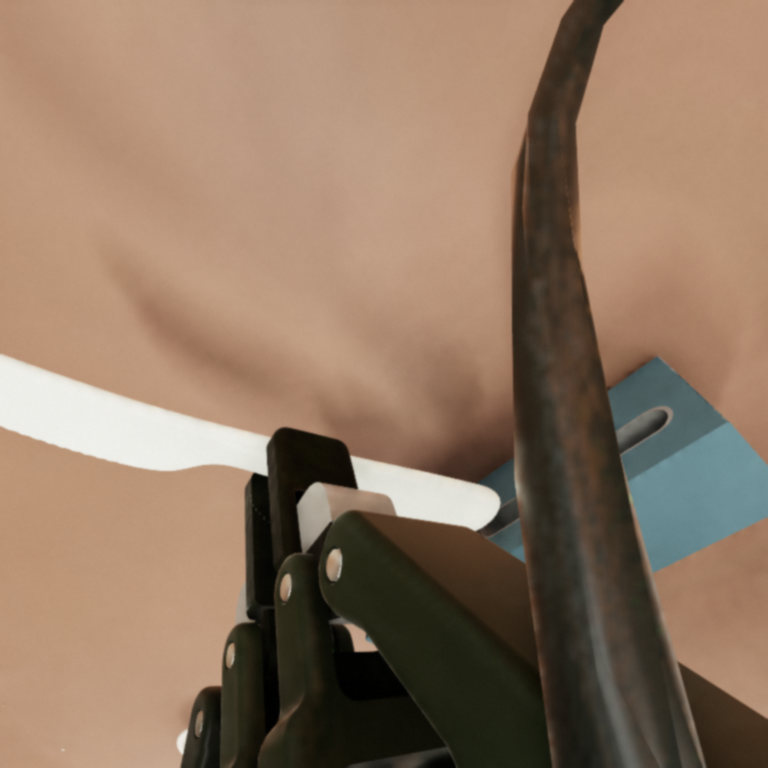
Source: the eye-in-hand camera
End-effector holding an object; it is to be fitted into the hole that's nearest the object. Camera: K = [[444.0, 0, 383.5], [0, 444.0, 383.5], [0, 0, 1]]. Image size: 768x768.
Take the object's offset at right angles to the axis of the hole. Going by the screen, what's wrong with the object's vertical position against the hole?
It's low
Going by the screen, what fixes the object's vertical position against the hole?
Bring it higher
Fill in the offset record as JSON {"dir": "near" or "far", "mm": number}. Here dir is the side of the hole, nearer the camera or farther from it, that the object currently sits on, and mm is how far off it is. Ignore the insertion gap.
{"dir": "near", "mm": 3.2}
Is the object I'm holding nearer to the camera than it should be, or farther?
It's nearer than it should be.
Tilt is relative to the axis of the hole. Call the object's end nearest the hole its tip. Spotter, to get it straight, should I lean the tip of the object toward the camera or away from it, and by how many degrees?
Toward the camera, 8°
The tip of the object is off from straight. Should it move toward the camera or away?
toward
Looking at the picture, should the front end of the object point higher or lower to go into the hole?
lower
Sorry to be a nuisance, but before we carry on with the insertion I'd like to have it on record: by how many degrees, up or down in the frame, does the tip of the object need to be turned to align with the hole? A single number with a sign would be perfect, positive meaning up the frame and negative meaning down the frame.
-16°
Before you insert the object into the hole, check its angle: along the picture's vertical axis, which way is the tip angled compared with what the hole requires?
Up
